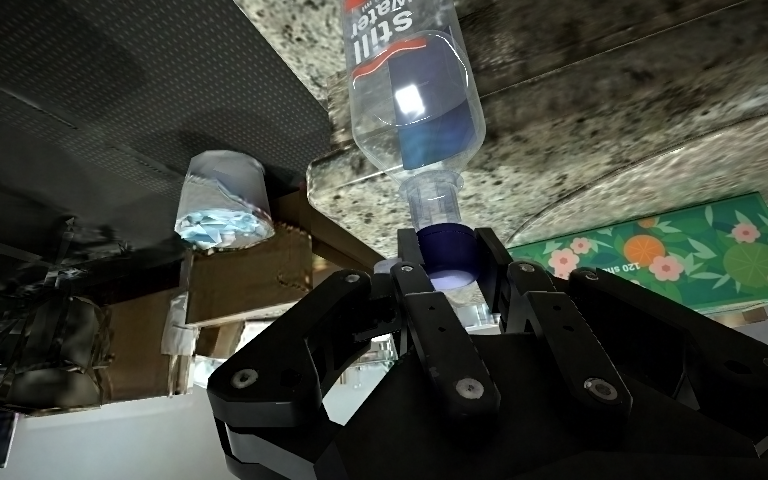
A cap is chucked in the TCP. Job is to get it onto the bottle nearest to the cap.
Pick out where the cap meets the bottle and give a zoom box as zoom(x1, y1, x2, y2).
zoom(400, 180, 530, 310)
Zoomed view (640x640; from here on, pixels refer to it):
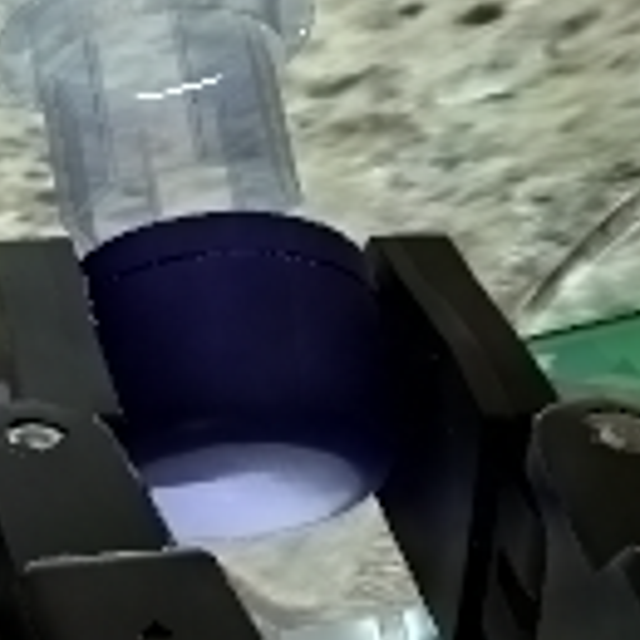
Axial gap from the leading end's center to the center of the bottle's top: 9 mm
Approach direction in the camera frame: [-0.11, -0.92, 0.38]
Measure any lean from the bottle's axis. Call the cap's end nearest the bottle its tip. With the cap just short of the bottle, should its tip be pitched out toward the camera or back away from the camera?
Out toward the camera
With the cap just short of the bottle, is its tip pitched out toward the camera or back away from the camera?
Back away from the camera
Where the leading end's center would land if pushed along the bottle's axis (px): [197, 199]
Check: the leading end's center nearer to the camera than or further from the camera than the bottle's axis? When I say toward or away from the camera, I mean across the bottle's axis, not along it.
Nearer
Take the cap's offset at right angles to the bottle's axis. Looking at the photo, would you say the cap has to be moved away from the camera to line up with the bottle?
Yes
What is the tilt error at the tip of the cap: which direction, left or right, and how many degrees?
Right, 4.3°
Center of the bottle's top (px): [182, 213]
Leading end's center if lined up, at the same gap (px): [198, 302]
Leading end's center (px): [213, 289]
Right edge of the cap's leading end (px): [373, 271]
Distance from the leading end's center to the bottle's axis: 3 mm
